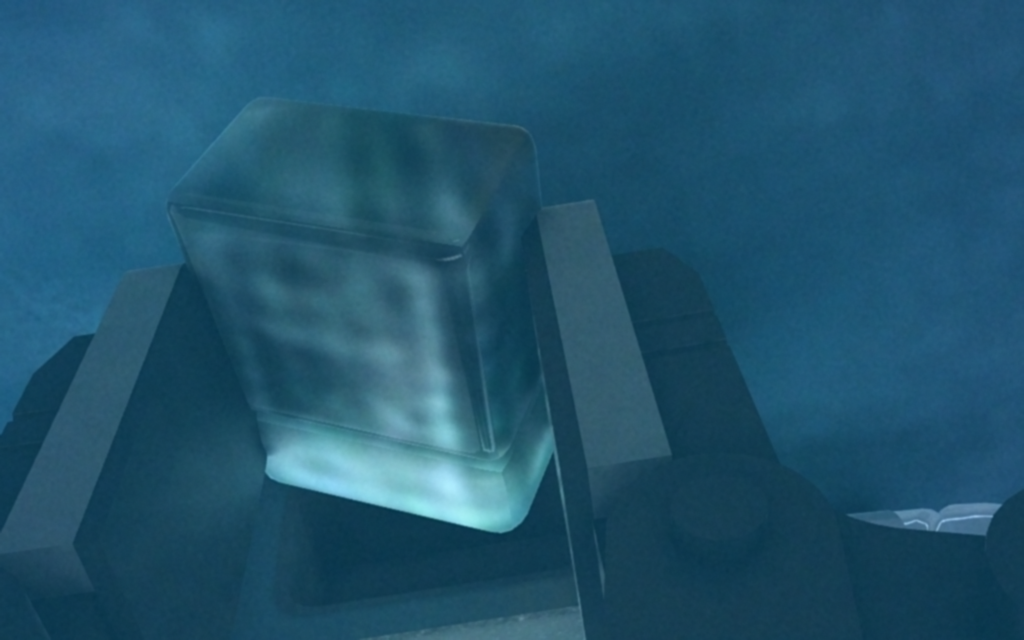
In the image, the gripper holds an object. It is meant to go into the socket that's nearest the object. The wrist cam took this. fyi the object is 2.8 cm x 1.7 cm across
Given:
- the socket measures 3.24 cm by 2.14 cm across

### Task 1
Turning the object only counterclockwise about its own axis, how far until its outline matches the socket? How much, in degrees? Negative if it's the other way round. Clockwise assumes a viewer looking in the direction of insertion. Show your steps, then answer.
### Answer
Across its leading end, its midline runs from (299, 427) to (545, 480)
Matched to the socket, that would run from (284, 472) to (550, 433)
So it's rolled about 26° clockwise
=> 26
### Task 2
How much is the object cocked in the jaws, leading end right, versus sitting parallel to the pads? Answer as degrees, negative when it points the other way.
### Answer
-1
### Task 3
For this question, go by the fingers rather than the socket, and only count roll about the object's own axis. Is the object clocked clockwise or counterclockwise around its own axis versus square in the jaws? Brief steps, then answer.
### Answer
Across its leading end, its midline runs from (299, 427) to (545, 480)
Square in the fingers, that would run from (284, 470) to (551, 435)
So it's rolled about 24° clockwise
=> clockwise
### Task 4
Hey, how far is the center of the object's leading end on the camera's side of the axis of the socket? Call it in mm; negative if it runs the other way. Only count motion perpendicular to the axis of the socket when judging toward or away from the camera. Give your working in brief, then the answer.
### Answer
Leading end at (417, 452), socket at (433, 520)
Gap along the axis ≈ 15.8 mm
Pushed straight in, it lands at (442, 567)
Its miss has a component of 47.7 px towards the camera
Scale that way ≈ 6.08 px/mm
Offset = 47.7 / 6.08 = 7.8 mm
=> 7.8
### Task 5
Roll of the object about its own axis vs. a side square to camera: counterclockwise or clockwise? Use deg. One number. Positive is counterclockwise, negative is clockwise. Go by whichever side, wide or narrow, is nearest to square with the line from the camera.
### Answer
-33
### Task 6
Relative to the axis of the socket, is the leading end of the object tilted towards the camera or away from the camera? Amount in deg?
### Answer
12 degrees away
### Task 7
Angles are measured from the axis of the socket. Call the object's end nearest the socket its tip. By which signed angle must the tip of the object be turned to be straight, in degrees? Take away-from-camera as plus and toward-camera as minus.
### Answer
-12°
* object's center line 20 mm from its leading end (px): (382, 307)
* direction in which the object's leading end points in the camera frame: [0.10, 0.72, 0.68]
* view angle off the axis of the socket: 50 degrees
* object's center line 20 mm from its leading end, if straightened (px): (380, 281)
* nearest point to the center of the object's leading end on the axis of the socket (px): (409, 409)
